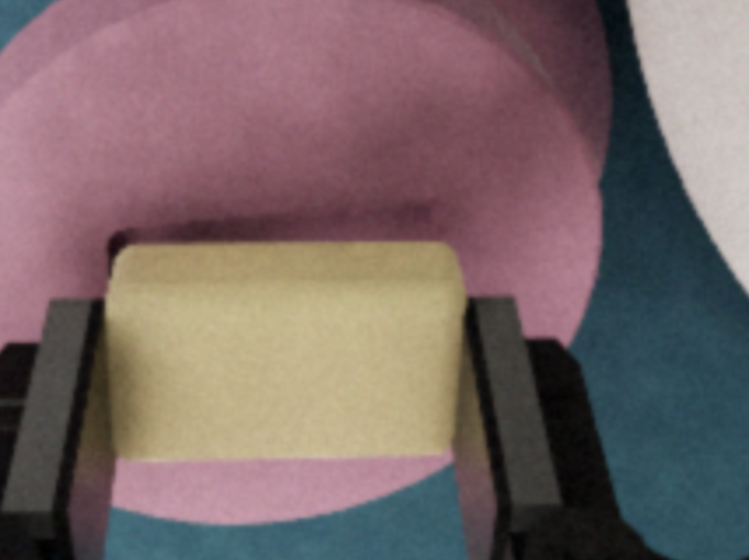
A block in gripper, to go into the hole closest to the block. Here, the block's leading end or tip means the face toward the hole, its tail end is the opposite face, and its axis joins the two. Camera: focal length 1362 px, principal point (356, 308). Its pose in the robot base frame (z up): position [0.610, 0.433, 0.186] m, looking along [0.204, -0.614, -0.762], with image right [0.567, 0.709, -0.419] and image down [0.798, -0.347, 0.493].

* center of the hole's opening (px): (279, 295)
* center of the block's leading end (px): (285, 320)
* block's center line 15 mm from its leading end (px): (285, 381)
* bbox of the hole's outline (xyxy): [98, 196, 448, 389]
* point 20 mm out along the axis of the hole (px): (302, 393)
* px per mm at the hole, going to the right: 7.4
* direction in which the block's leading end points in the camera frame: [-0.05, -0.48, 0.88]
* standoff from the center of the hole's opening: 9.0 mm
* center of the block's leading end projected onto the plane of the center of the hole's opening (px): (275, 278)
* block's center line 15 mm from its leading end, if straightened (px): (302, 398)

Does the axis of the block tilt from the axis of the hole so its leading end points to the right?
yes

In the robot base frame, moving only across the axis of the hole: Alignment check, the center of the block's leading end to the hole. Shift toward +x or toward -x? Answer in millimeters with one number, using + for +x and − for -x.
2.4

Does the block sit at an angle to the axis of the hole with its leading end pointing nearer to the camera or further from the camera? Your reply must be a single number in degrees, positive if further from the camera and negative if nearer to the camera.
11.6

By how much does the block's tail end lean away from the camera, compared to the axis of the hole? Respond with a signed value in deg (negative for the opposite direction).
-11.6

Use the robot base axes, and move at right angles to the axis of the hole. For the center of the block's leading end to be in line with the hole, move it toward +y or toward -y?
-y

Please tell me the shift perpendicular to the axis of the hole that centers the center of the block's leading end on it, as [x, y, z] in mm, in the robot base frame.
[2.4, -1.6, -0.6]

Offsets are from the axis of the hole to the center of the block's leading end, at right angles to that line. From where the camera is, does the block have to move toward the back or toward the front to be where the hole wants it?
back

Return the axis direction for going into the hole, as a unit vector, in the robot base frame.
[-0.44, -0.38, -0.81]

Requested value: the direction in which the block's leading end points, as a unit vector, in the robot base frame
[-0.23, -0.41, -0.88]
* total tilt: 13.0°
